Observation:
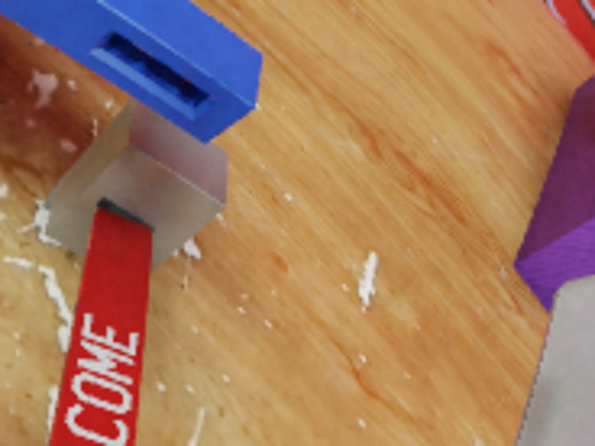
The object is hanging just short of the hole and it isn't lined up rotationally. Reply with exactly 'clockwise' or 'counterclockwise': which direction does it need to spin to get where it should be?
clockwise
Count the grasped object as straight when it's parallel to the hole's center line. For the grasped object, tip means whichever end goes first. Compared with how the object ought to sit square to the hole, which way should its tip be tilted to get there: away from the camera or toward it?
Toward it
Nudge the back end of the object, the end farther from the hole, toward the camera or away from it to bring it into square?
Away from it
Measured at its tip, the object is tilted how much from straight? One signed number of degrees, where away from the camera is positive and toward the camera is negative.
+7°
